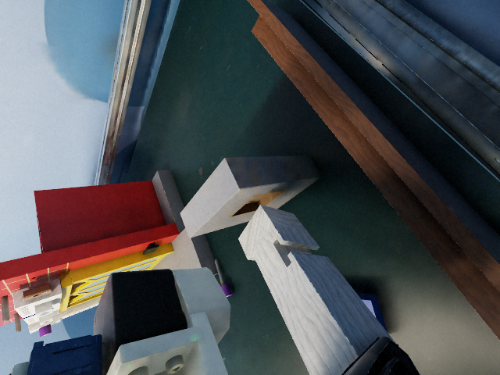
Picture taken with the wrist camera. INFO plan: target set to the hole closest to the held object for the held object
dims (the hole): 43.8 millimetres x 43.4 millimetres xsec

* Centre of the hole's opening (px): (258, 203)
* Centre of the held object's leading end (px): (266, 225)
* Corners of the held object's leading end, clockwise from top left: (260, 204), (293, 213), (271, 244), (238, 238)
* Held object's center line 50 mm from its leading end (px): (291, 267)
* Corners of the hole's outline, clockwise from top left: (231, 216), (255, 195), (285, 190), (260, 209)
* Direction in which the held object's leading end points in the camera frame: [-0.35, -0.54, 0.77]
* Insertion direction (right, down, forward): [-0.42, -0.85, 0.31]
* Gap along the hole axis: 25.1 mm
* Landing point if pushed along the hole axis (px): (255, 202)
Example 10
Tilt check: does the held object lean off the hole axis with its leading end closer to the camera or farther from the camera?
Farther
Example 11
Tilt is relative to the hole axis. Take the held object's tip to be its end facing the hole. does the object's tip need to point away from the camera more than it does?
no
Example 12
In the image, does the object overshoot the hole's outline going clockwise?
Yes.
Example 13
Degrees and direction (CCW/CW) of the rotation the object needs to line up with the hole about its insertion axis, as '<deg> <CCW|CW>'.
8 CCW
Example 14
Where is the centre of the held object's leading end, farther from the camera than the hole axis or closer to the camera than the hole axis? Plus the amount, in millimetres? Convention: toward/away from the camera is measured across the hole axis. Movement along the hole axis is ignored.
Hard to tell from this view: probably between 19.0 mm closer and 1.0 mm closer. I'd look again from closer, or from another side.
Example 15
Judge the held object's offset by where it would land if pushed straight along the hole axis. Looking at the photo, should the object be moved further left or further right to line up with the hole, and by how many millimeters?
Further right, 2.6 mm
